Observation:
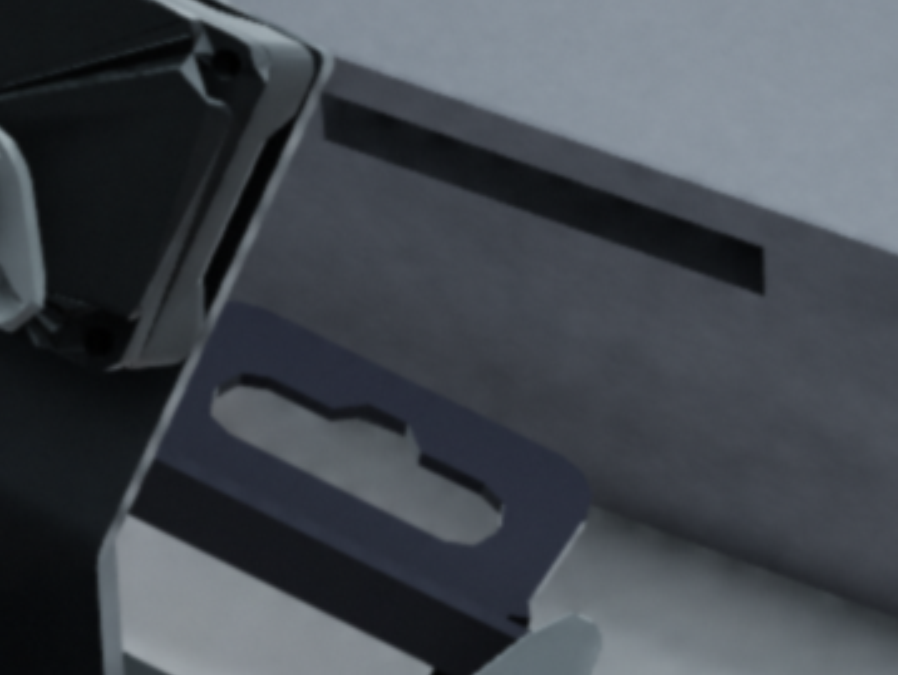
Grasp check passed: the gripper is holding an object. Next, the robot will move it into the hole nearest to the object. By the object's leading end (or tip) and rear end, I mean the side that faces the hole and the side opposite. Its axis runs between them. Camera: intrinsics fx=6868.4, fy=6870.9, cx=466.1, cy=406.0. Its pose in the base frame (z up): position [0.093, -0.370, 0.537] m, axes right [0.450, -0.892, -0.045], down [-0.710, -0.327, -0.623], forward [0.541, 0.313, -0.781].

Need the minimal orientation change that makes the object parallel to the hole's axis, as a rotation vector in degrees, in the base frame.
[0, -7, 0]
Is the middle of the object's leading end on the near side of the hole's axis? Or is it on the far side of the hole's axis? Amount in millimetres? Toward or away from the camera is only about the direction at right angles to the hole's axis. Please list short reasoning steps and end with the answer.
Leading end at (410, 387), hole at (540, 192)
Gap along the axis ≈ 28.1 mm
Pushed straight in, it lands at (547, 174)
Its miss has a component of 18.5 px to the near side
Scale that way ≈ 6.08 px/mm
Offset = 18.5 / 6.08 = 3.0 mm
Final answer: 3.0 mm to the near side
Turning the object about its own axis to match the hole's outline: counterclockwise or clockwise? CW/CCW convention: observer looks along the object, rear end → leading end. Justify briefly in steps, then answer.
Across its leading end, its midline runs from (229, 298) to (593, 477)
Matched to the hole, that would run from (227, 321) to (596, 454)
So it's rolled about 10° clockwise
Final answer: counterclockwise
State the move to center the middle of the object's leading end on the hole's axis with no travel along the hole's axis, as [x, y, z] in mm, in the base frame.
[0.0, 0.8, -3.0]
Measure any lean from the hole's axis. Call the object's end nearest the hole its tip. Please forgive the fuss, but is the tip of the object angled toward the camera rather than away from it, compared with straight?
No
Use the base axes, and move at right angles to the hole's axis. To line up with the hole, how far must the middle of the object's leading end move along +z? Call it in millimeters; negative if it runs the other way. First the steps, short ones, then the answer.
Move right ≈ 0.4 mm, along [0.00, -0.92, -0.38]
Move to the far side ≈ 3.0 mm, along [0.00, 0.38, -0.92]
z: 0.4 × -0.38 + 3.0 × -0.92 = -2.9 mm
Final answer: -2.9
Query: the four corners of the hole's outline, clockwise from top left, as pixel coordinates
(320, 90), (763, 247), (764, 296), (324, 139)
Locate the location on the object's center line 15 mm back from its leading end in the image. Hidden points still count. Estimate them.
(335, 493)
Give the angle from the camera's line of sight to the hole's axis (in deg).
55
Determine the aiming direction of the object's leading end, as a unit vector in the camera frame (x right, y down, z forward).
[0.45, -0.63, 0.63]
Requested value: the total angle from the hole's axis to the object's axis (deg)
7
